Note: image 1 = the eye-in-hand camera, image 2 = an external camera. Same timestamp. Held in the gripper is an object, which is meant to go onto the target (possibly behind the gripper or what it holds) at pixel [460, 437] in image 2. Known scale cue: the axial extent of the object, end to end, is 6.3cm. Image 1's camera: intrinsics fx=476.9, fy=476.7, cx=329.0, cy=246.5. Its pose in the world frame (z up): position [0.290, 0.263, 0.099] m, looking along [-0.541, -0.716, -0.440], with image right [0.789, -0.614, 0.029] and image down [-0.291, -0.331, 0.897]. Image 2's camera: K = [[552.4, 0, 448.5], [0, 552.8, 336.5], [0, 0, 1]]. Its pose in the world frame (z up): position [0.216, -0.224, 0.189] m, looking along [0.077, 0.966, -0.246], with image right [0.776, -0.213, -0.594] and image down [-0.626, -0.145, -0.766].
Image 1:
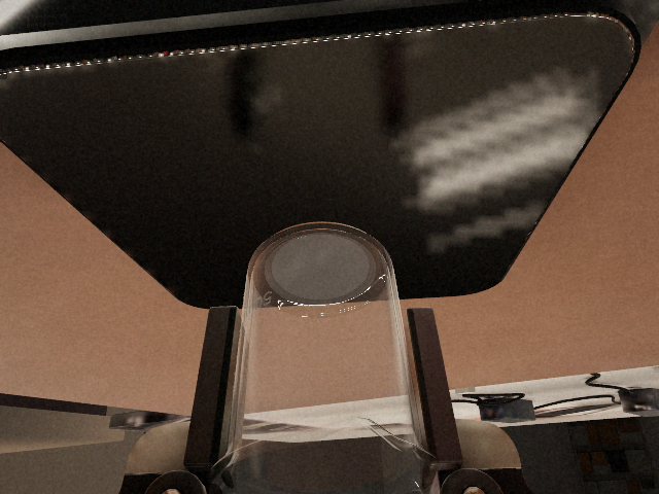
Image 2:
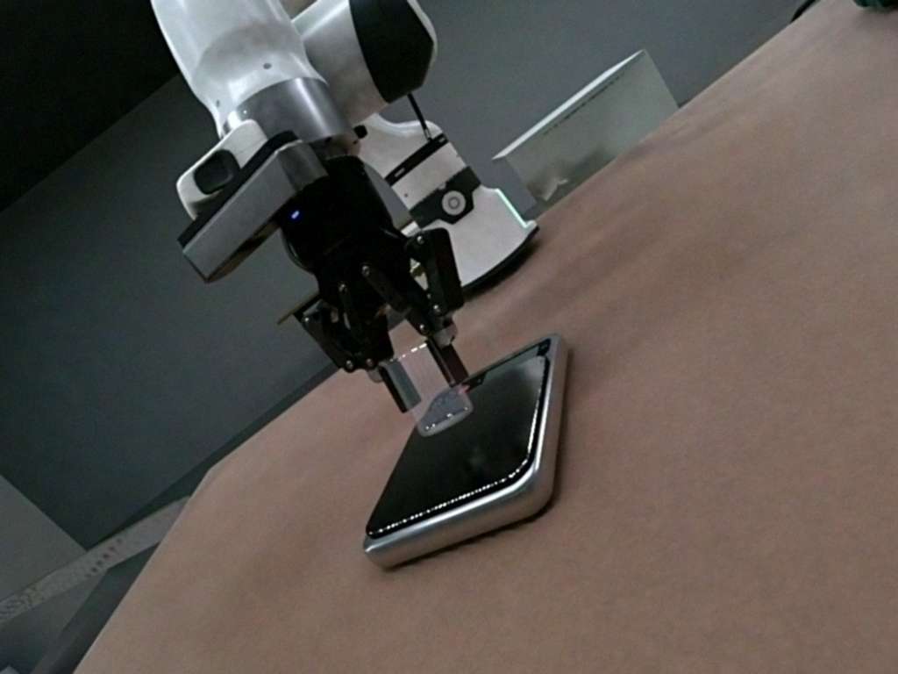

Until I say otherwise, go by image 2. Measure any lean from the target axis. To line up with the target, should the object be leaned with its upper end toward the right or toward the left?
Its upper end should be leaned toward the left.
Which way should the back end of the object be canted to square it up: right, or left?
It should be canted left.
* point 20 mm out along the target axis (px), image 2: (444, 417)
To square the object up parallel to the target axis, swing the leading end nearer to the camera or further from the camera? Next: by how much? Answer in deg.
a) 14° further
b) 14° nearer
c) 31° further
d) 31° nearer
a
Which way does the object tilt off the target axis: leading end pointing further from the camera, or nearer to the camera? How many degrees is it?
nearer, 14°
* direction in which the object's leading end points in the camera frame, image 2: [0.46, 0.89, -0.02]
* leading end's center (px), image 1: (320, 268)
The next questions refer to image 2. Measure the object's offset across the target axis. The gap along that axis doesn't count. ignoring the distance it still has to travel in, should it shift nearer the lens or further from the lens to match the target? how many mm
nearer the lens, 0.9 mm
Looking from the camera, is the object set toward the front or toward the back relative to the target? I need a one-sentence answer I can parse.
It is set toward the back.
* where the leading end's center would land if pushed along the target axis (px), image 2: (459, 437)
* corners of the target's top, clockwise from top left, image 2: (418, 415), (549, 348), (527, 472), (356, 541)
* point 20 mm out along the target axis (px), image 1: (323, 287)
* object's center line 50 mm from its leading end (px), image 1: (324, 429)
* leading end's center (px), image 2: (448, 423)
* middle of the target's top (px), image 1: (322, 228)
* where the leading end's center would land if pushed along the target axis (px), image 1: (319, 228)
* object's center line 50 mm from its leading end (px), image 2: (417, 363)
